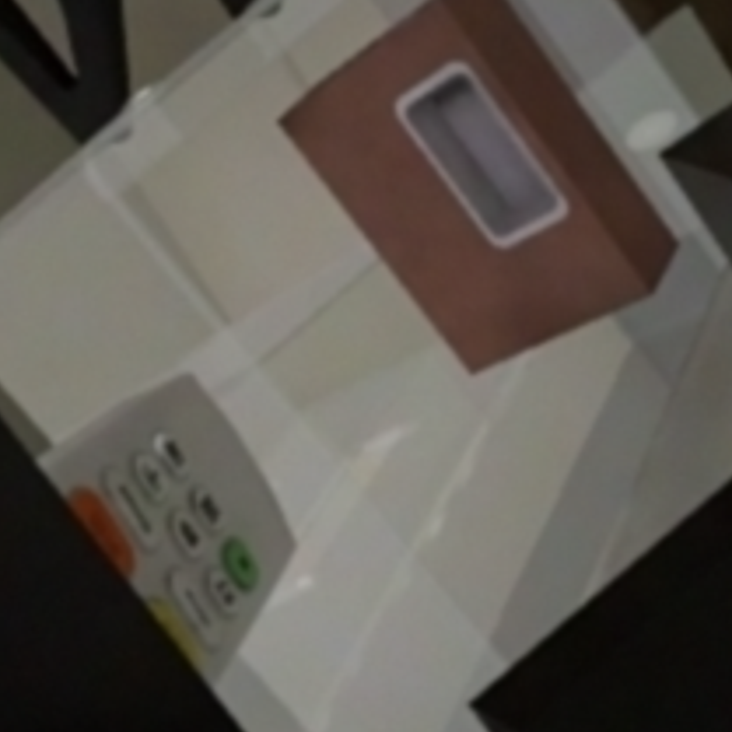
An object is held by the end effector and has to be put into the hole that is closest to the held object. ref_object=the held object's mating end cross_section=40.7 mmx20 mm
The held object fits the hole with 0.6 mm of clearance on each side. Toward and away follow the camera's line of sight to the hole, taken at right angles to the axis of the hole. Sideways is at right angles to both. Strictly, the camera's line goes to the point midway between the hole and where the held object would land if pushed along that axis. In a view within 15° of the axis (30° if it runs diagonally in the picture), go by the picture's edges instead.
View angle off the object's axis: 41 degrees
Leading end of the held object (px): (216, 467)
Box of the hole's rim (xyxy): [399, 68, 563, 241]
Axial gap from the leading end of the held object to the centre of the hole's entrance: 130 mm
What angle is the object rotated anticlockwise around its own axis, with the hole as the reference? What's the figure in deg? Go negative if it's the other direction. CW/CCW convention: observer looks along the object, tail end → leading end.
-6
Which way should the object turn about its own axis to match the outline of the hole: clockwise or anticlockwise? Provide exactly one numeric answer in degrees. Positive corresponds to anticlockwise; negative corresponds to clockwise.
6
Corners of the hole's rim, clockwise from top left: (399, 111), (463, 68), (563, 206), (496, 241)
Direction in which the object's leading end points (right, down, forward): [0.45, -0.46, 0.77]
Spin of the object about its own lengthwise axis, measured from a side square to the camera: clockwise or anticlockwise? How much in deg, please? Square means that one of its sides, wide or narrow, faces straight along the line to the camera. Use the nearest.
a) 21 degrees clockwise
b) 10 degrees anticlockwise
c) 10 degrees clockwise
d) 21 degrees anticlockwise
a
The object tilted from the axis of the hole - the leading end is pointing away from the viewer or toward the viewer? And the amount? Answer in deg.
9 degrees away
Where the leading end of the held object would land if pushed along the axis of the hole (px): (472, 152)
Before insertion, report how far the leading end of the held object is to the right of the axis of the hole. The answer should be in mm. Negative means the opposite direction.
-2
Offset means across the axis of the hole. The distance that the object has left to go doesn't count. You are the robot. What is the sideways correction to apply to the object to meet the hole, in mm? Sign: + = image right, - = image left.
+2 mm
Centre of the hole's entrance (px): (480, 158)
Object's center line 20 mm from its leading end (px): (163, 524)
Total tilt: 9 degrees
